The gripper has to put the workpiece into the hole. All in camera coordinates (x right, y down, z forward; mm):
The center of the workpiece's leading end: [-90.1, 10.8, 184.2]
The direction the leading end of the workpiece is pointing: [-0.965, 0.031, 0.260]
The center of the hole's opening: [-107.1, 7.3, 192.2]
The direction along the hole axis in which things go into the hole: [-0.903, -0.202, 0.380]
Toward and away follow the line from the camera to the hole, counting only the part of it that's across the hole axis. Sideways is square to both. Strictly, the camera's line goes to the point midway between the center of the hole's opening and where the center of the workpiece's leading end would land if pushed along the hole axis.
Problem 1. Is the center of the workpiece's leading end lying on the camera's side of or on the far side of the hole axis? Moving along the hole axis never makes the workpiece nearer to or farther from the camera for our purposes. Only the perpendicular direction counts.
Camera's side
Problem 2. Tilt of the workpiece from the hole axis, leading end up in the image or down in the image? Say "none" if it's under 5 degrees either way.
Down
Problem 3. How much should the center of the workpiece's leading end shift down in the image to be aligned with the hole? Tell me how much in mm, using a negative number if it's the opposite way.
+0.1
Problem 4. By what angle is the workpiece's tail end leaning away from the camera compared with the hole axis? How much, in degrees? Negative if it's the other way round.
+4
